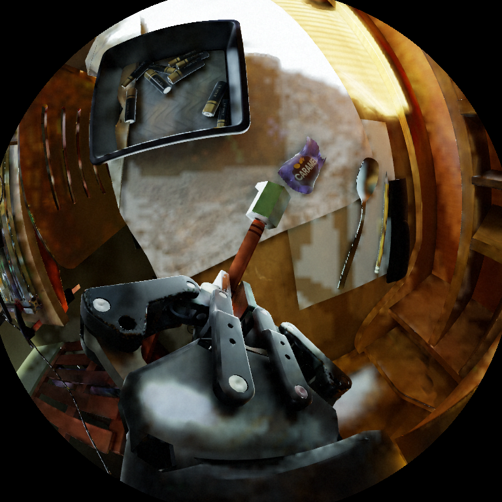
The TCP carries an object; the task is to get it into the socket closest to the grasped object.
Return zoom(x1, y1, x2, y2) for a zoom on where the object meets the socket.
zoom(220, 190, 320, 290)
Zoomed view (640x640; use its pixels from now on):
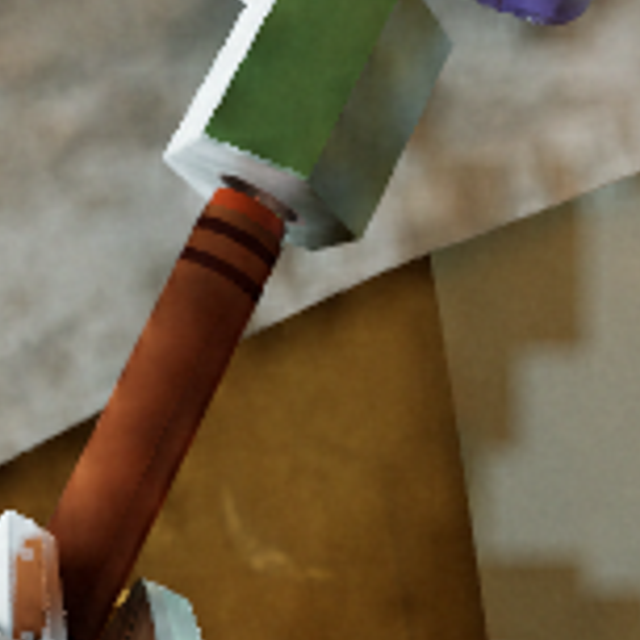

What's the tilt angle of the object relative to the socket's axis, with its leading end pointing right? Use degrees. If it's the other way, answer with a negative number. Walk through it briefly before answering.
Leading end at [253, 207]
50 mm back along its center line: [92, 543]
If it were straight, that would be at [83, 540]
The difference has a component of 8.9 px right
At about 7.85 px/mm, that's 8.9 / 7.85 = 1.1 mm
Its tail end leans asin(1.1 / 50) = 1° that way, so its leading end points left
Answer: -1
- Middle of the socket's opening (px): [259, 198]
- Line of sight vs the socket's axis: 71°
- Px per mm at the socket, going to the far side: 2.4
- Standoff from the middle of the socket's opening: 2.1 mm
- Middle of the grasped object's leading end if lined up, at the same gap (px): [253, 211]
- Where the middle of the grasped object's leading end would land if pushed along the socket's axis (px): [260, 194]
